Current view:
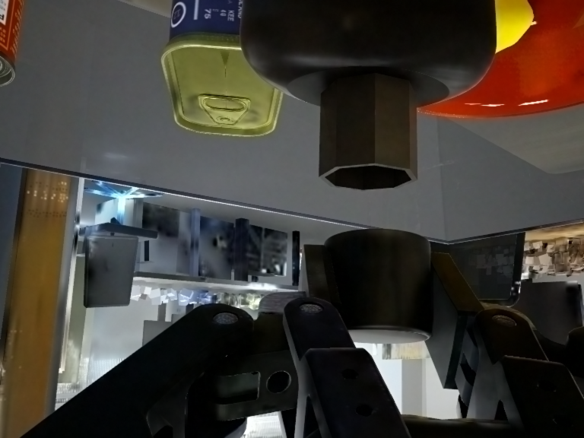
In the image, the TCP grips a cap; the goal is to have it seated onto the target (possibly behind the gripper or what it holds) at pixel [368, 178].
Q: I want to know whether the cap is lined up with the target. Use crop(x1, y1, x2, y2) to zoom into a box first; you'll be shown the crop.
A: crop(240, 100, 490, 350)
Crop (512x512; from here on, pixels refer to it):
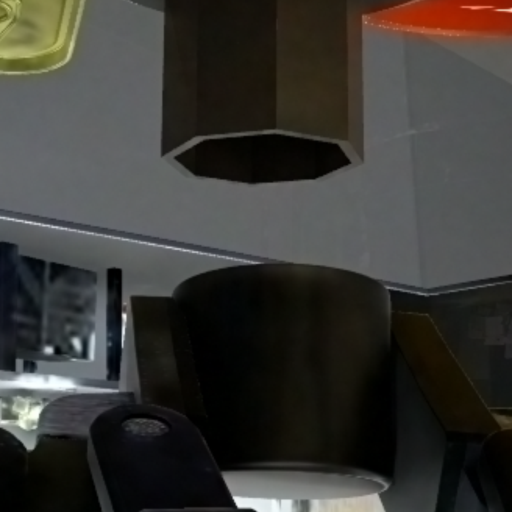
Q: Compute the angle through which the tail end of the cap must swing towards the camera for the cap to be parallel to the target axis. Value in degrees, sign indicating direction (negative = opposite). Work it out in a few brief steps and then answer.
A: If it were straight, the cap would be seen about 80° from end-on
It's seen about 73° from end-on
Its tail end leans 80 - 73 = 7° towards the camera, so its leading end points away from the camera
So: -7
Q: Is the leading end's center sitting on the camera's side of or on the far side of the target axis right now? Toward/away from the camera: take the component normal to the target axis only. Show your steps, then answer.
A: Leading end at (279, 295), target at (262, 161)
Gap along the axis ≈ 13.4 mm
Pushed straight on, it lands at (279, 202)
Its miss has a component of 41.5 px away from the camera
Scale that way ≈ 1.94 px/mm
Offset = 41.5 / 1.94 = 21.4 mm
So: Far side
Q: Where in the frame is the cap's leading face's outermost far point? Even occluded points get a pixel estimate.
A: (278, 324)
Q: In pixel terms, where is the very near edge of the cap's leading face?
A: (280, 261)
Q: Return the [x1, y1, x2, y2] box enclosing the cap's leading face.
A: [172, 261, 390, 324]
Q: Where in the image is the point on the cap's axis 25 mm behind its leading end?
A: (278, 475)
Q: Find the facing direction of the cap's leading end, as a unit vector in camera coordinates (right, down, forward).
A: [0.05, -0.95, 0.32]
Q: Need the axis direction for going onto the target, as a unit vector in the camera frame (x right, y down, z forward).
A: [0.03, -0.98, 0.21]
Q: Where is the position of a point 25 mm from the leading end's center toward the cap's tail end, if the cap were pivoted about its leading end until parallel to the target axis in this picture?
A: (279, 477)
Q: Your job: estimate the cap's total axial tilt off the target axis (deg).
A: 7°
